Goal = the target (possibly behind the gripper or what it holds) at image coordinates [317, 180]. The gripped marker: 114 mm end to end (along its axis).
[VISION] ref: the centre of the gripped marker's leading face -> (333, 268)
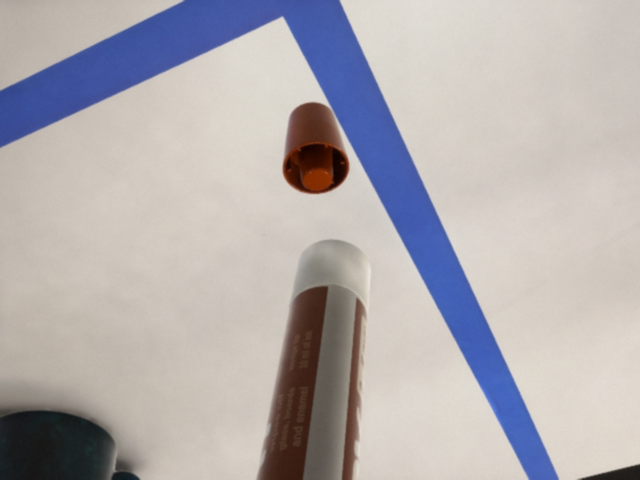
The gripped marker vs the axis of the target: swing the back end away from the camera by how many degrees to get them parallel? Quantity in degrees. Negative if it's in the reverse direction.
9

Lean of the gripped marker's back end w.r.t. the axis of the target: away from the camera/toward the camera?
Toward

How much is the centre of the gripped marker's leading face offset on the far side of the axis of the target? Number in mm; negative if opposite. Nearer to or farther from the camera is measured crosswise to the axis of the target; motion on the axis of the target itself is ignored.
-2

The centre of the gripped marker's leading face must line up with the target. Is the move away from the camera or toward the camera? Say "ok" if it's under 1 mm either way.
Away

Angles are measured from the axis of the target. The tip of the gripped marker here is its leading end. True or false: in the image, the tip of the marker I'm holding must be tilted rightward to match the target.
False

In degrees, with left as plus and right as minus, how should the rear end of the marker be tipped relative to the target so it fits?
-8°
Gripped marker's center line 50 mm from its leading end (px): (312, 436)
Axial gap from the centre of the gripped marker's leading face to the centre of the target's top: 36 mm
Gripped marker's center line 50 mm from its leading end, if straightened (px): (352, 460)
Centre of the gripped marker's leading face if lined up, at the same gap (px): (325, 274)
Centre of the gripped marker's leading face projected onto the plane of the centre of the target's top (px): (324, 174)
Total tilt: 12°
